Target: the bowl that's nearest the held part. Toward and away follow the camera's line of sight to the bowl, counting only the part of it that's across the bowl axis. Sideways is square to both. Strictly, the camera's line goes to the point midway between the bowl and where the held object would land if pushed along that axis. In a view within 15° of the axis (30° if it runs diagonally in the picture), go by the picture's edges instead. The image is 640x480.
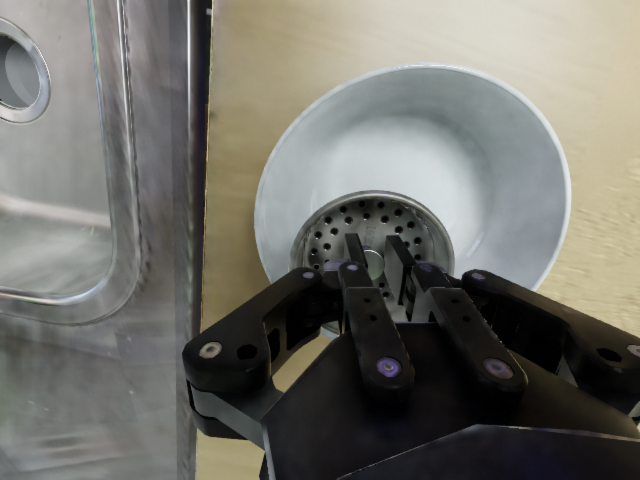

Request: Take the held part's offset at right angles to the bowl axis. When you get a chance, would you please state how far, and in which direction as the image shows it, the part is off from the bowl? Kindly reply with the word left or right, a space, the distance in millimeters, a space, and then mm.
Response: left 24.2 mm
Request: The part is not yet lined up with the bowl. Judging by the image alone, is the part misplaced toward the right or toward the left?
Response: Toward the left
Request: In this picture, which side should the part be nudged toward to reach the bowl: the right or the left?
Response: It should be nudged toward the right.
